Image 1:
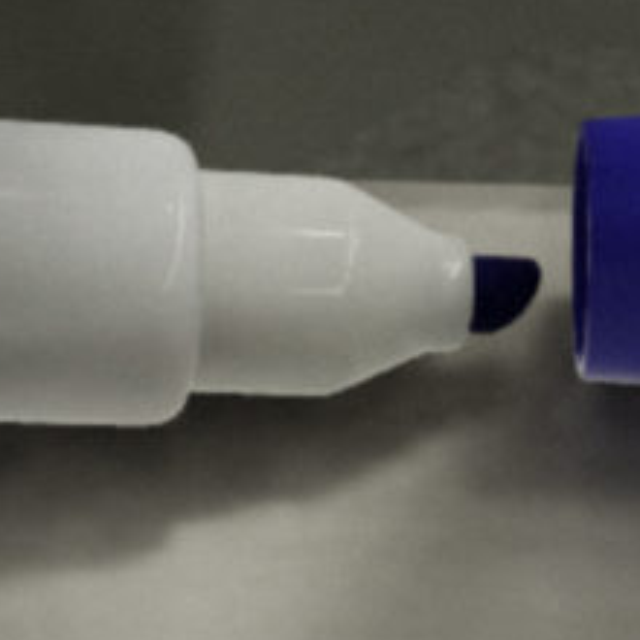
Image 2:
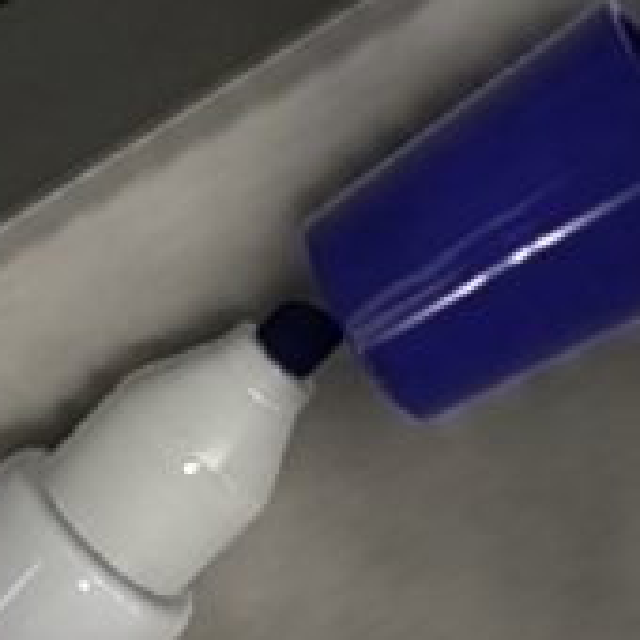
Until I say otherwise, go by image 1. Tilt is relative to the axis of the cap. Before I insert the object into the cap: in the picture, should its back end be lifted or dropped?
Dropped
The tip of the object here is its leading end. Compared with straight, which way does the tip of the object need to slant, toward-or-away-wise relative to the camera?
Toward the camera
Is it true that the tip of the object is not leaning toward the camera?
Yes
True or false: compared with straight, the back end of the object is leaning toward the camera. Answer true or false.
true
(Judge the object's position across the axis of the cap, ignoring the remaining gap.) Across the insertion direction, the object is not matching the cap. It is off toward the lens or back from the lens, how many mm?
Back from the lens, 2.1 mm.
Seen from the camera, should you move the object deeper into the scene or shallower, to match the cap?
Shallower
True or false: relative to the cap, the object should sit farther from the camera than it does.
False
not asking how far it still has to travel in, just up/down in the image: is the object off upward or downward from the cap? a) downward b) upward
a
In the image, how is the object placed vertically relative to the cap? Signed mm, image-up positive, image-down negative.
-1.9 mm
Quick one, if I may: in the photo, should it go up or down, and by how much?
Up, 1.9 mm
